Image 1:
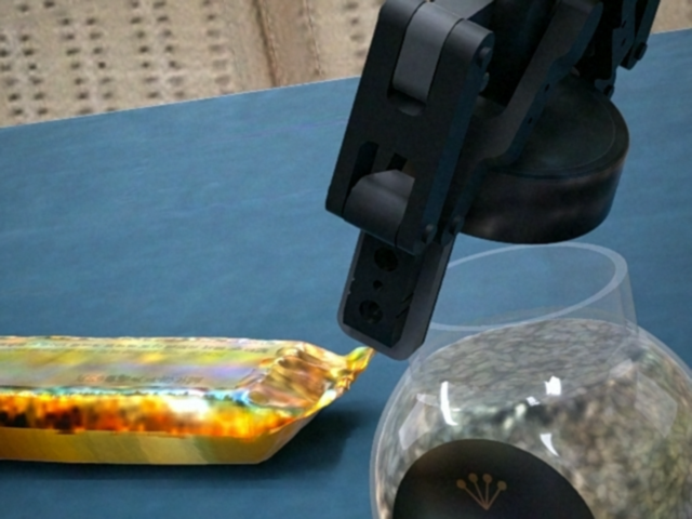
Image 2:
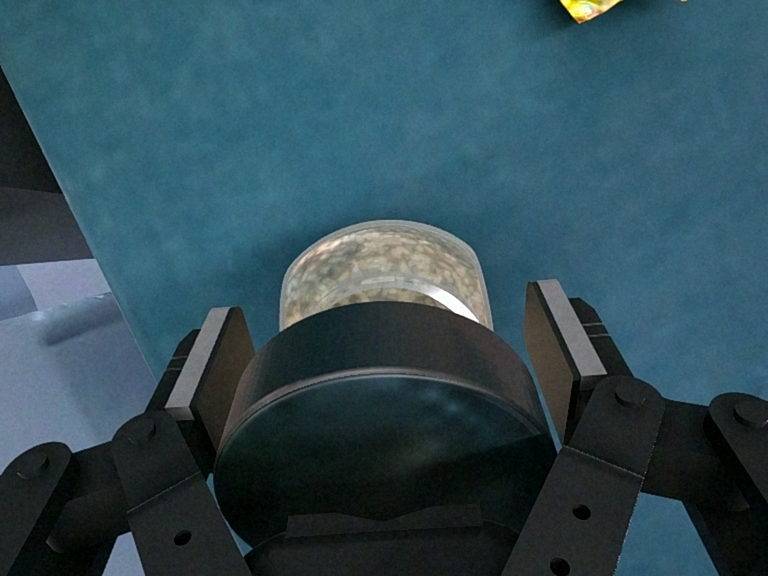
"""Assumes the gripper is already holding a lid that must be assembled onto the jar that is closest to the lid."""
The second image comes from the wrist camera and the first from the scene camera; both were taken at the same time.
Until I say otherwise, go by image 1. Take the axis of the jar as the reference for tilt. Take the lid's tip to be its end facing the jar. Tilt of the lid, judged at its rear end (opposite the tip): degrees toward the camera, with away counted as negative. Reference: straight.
16°
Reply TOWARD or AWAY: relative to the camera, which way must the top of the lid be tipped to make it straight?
AWAY
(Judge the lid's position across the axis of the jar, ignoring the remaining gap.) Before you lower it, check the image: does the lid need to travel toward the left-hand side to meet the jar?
No
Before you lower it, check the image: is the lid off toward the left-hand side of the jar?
Yes
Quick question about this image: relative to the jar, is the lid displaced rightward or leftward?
It's displaced leftward.
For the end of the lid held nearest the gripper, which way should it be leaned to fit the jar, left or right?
left
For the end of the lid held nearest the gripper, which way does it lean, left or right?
right
